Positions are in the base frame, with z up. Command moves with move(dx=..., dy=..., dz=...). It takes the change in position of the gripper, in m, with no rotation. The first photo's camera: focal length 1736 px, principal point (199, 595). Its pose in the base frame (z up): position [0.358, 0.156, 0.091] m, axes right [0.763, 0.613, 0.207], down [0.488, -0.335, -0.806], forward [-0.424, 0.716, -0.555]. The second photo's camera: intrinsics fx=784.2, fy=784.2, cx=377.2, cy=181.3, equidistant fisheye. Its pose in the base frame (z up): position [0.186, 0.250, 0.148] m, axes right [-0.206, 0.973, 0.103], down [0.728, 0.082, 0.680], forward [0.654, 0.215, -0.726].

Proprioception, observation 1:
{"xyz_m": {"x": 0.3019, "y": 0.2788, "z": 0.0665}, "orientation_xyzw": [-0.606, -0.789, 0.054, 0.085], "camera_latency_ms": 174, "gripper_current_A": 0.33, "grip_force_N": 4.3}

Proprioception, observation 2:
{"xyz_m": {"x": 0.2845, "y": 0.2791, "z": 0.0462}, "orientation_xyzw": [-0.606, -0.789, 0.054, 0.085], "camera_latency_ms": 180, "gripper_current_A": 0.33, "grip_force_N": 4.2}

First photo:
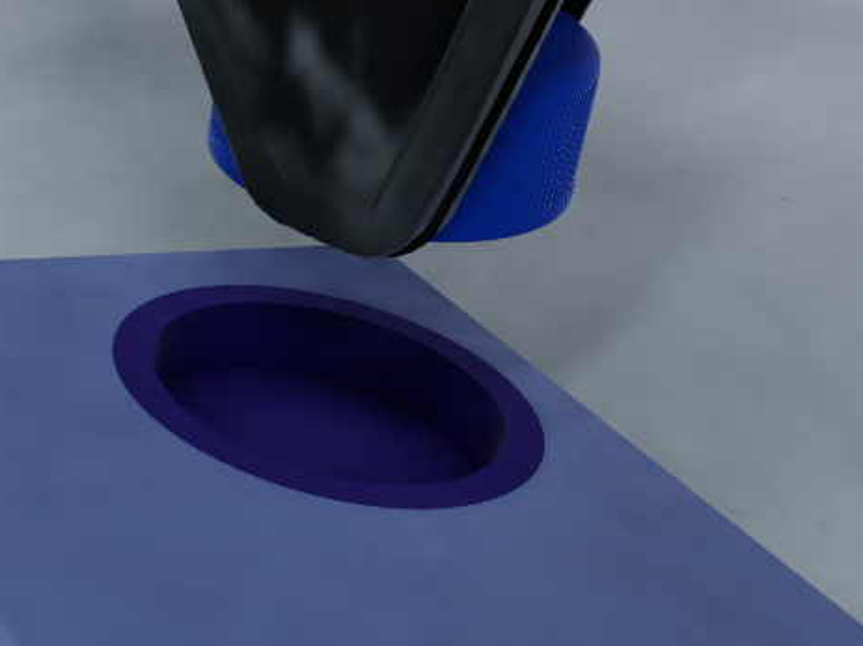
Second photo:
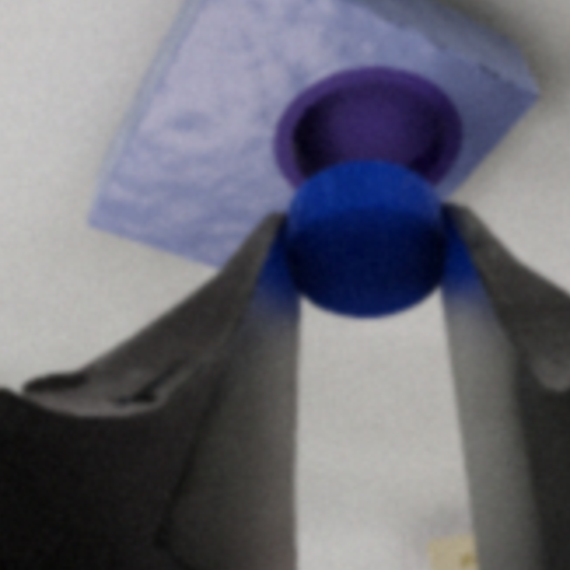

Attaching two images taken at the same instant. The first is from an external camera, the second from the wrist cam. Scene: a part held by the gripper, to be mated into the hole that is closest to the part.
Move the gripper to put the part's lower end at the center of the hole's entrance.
move(dx=-0.0009, dy=0.0026, dz=-0.0226)
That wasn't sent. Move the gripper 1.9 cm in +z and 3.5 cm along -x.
move(dx=-0.0350, dy=0.0000, dz=0.0190)
